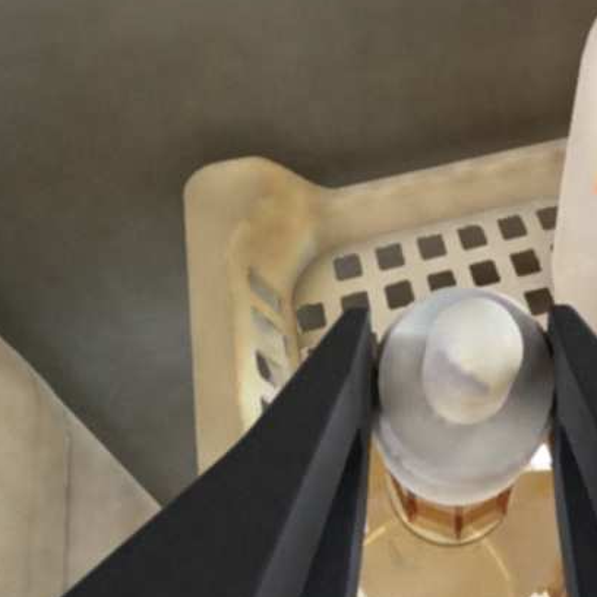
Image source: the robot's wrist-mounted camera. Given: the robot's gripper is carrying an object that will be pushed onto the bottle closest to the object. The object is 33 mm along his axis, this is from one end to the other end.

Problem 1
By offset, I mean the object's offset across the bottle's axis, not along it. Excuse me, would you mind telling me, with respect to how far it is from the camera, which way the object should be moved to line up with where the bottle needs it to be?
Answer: Nearer the camera
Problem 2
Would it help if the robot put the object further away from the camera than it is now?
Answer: No
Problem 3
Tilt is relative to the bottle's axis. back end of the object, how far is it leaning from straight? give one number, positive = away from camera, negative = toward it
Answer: -11°
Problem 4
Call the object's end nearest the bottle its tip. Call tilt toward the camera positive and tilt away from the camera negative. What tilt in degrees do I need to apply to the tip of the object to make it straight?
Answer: +11°
